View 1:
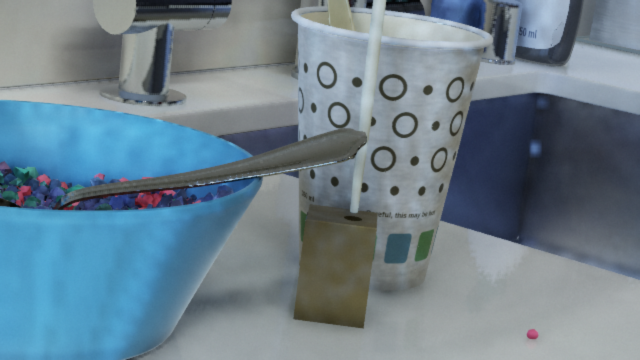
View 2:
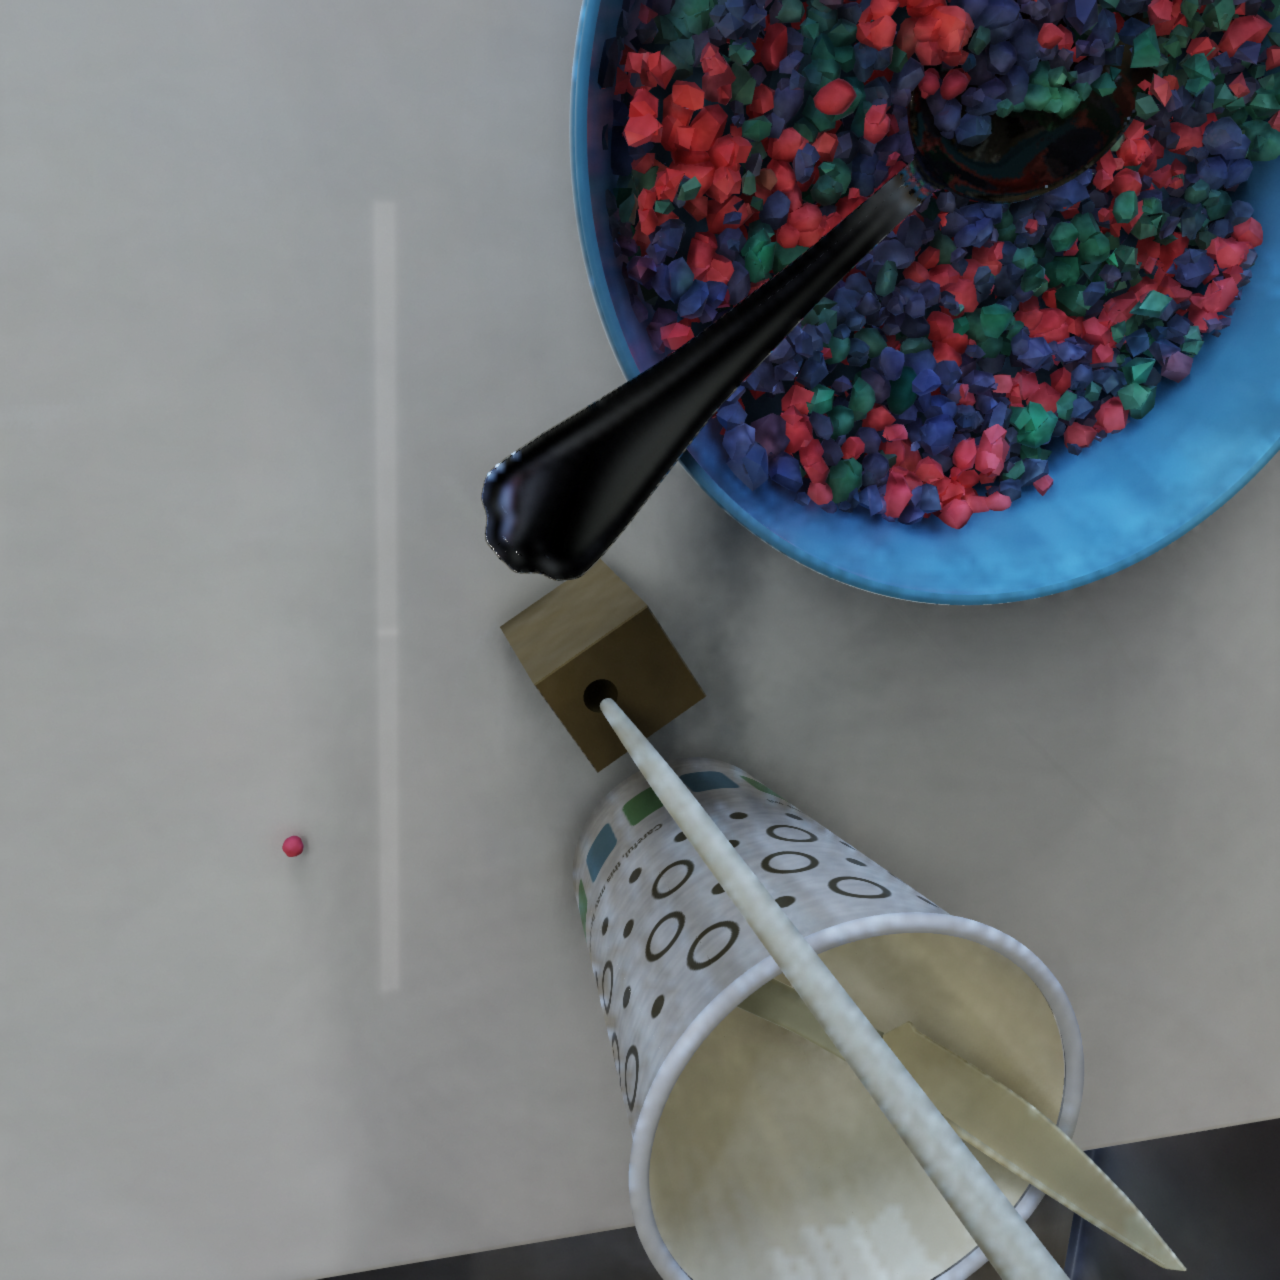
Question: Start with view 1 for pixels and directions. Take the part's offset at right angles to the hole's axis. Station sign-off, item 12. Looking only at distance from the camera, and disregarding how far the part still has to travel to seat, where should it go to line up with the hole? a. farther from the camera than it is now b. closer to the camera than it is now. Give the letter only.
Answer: b

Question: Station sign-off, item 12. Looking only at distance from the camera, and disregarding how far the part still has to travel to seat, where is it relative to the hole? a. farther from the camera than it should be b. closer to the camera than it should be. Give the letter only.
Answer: a

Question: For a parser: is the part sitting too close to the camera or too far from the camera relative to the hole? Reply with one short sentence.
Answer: It is too far from the camera.
